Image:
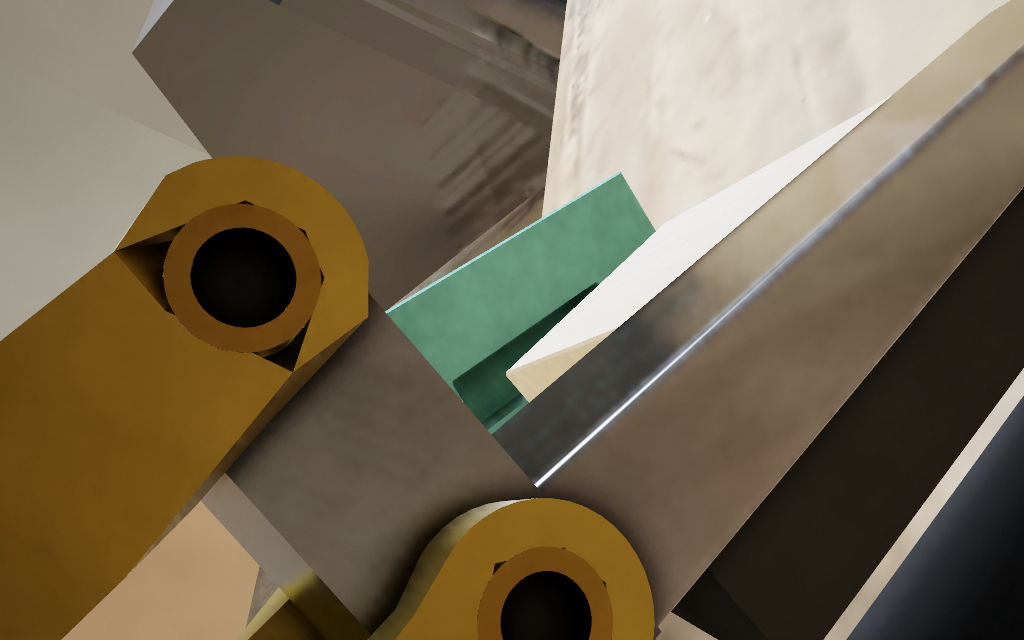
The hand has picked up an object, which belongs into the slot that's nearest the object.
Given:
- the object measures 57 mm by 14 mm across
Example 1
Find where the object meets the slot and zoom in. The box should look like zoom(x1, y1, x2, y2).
zoom(310, 90, 770, 550)
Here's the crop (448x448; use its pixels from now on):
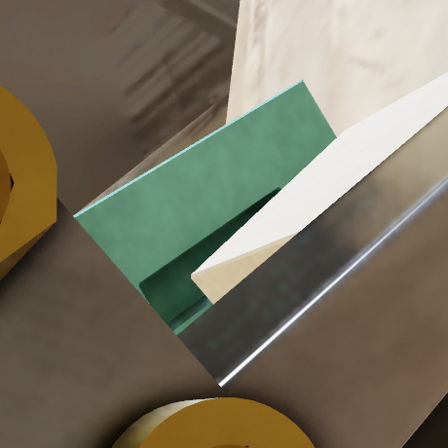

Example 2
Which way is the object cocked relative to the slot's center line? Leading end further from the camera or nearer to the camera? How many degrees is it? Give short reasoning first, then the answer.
Leading end at (289, 221)
10 mm back along its center line: (308, 213)
If it were straight, that would be at (316, 210)
The difference has a component of 7.8 px nearer to the camera
At about 3.19 px/mm, that's 7.8 / 3.19 = 2.4 mm
Its tail end leans asin(2.4 / 10) = 14° that way, so its leading end points further from the camera
Answer: further, 14 deg

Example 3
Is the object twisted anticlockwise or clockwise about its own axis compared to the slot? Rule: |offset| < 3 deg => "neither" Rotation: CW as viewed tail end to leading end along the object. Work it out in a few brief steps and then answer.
Across its leading end, its midline runs from (270, 199) to (308, 243)
Matched to the slot, that would run from (273, 197) to (305, 246)
So it's rolled about 9° anticlockwise
Answer: anticlockwise

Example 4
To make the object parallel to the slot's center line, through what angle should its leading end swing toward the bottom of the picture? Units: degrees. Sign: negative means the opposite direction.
0

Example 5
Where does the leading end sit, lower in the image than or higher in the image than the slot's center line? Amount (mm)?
higher, 1.6 mm

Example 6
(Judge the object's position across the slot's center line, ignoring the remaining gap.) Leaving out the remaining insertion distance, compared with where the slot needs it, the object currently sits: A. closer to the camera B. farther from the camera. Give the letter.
A

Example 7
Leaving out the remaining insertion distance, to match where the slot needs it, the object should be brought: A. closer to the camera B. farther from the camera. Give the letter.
B
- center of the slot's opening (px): (227, 255)
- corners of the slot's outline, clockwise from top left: (137, 284), (279, 186), (306, 230), (168, 334)
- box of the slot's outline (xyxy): [137, 186, 306, 334]
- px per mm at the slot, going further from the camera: 2.9
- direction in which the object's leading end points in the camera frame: [-0.34, 0.18, 0.92]
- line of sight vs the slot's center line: 38 deg
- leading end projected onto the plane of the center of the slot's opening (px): (213, 254)
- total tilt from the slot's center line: 14 deg
